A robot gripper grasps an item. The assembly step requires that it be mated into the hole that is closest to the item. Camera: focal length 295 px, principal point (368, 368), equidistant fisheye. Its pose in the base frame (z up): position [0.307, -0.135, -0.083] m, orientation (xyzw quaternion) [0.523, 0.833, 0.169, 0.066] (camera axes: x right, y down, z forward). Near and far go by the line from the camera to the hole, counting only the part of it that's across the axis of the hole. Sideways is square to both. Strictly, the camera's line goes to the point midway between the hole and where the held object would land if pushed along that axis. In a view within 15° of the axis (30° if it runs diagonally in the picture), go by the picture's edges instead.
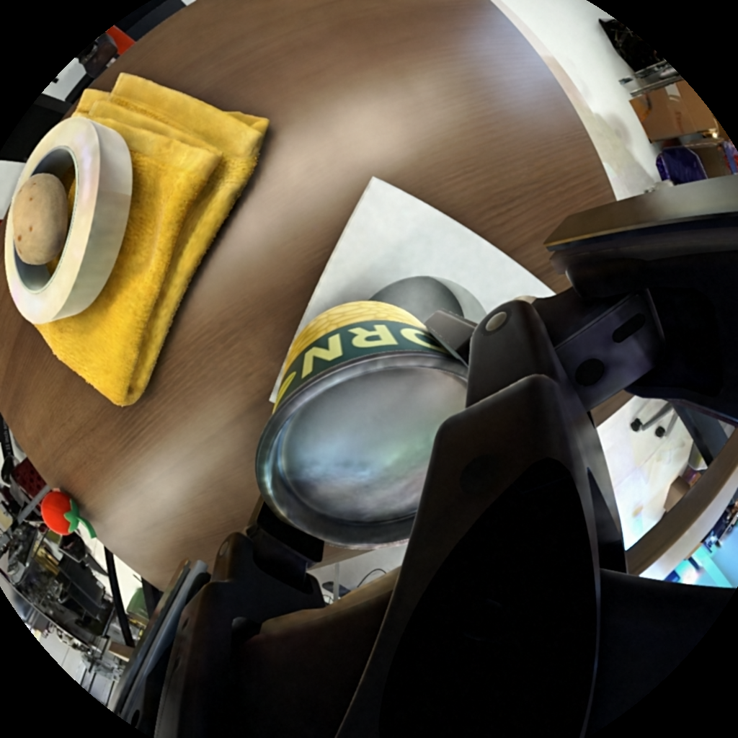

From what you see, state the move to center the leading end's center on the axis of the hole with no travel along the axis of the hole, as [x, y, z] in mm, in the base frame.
[-18.9, 18.5, 0.0]
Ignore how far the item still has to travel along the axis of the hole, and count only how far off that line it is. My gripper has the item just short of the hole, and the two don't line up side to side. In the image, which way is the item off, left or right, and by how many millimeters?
Left, 26 mm
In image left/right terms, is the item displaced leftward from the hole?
Yes
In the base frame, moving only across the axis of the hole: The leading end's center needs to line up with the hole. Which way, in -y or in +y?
+y
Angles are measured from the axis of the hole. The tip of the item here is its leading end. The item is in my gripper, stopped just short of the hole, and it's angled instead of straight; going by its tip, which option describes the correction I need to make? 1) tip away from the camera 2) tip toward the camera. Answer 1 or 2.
1
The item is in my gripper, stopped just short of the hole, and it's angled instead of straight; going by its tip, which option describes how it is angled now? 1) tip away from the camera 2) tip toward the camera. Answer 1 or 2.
2
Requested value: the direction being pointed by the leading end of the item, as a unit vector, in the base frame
[-0.03, -0.10, -0.99]
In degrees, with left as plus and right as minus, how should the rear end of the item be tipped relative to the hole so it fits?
+2°
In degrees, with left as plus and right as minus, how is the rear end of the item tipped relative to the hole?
-2°
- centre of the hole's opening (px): (424, 354)
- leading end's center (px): (364, 378)
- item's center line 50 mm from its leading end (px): (389, 464)
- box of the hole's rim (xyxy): [346, 275, 493, 421]
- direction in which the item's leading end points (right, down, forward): [-0.14, -0.42, 0.90]
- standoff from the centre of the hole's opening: 0.004 m
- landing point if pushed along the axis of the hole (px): (363, 375)
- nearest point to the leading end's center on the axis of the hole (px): (426, 356)
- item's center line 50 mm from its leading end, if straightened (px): (374, 454)
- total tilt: 6°
